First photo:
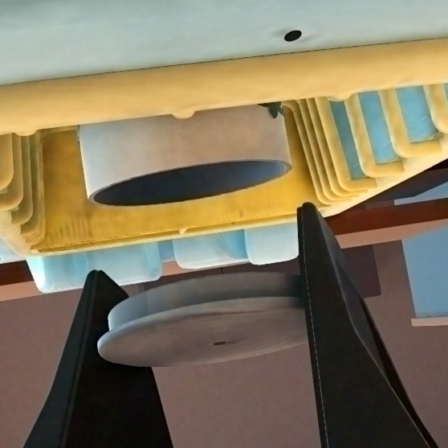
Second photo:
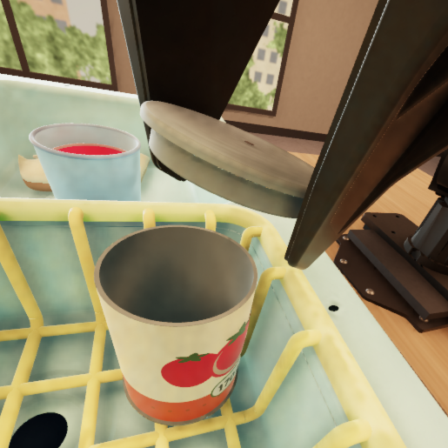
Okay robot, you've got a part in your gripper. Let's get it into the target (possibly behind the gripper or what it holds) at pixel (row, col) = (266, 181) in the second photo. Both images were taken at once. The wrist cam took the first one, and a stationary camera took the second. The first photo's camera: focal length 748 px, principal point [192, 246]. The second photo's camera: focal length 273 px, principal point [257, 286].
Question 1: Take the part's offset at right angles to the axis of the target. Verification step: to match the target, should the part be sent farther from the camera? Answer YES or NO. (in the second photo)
NO
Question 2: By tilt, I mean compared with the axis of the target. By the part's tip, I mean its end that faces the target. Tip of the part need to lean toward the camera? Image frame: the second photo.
No
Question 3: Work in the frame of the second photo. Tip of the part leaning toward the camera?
Yes
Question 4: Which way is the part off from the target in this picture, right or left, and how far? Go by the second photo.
Right, 13.0 mm
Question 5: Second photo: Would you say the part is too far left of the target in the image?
No
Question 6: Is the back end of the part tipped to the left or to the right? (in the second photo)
right
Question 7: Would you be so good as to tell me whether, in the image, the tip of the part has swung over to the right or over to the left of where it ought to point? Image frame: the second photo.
It has swung 12° over to the left.
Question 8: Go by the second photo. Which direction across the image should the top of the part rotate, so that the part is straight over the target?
Left
